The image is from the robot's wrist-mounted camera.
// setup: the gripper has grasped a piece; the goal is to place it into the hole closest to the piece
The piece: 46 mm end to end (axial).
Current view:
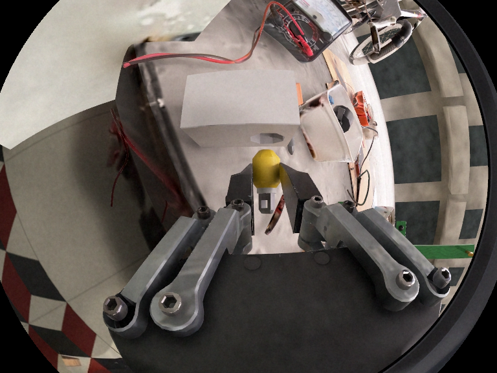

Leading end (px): [265, 150]
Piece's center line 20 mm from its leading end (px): [266, 177]
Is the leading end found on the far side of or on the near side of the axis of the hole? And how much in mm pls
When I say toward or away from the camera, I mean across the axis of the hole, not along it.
Hard to tell from this view: probably between 2.0 mm to the near side and 9.0 mm to the far side. I'd look again from closer, or from another side.
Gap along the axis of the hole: 9.0 mm
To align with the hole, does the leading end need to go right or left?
Right
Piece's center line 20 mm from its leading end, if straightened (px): [266, 177]
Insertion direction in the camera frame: [-0.01, -1.00, 0.06]
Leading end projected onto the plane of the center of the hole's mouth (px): [265, 139]
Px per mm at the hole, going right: 1.3
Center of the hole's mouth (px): [267, 138]
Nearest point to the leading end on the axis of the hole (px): [267, 150]
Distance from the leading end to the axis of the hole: 2.2 mm
